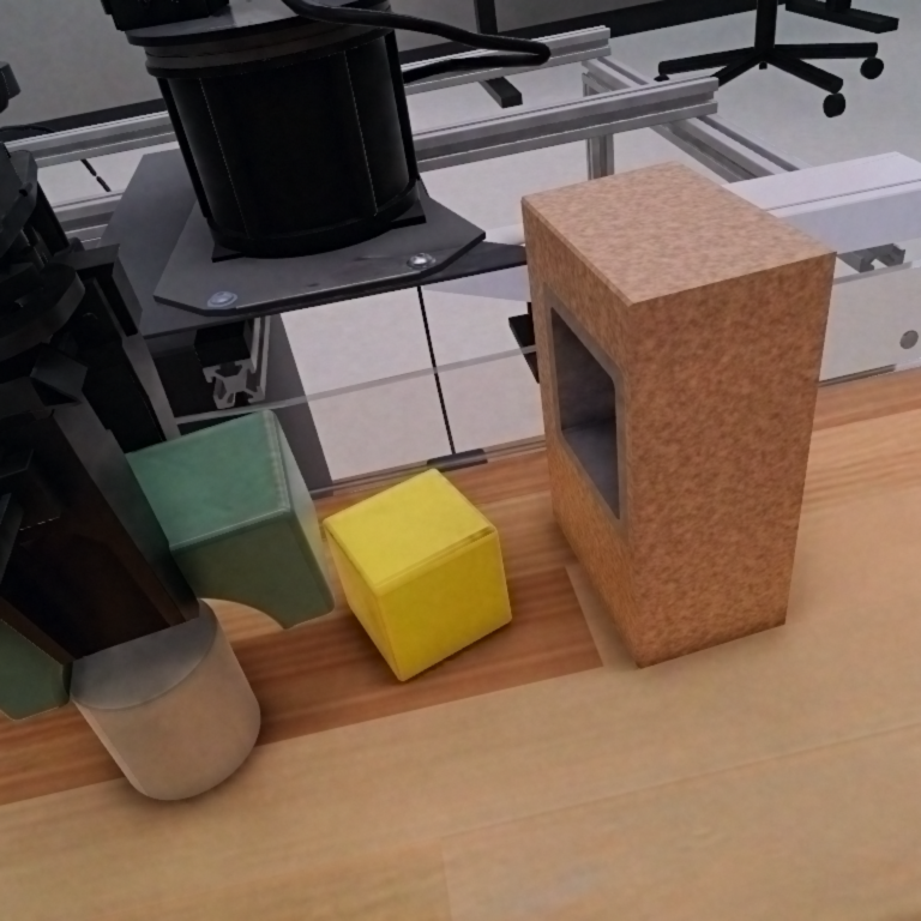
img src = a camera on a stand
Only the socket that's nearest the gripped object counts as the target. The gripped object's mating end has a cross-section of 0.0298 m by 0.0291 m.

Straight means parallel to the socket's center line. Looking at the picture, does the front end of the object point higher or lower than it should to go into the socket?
higher
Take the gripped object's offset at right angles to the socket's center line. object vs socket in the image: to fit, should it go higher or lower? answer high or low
high
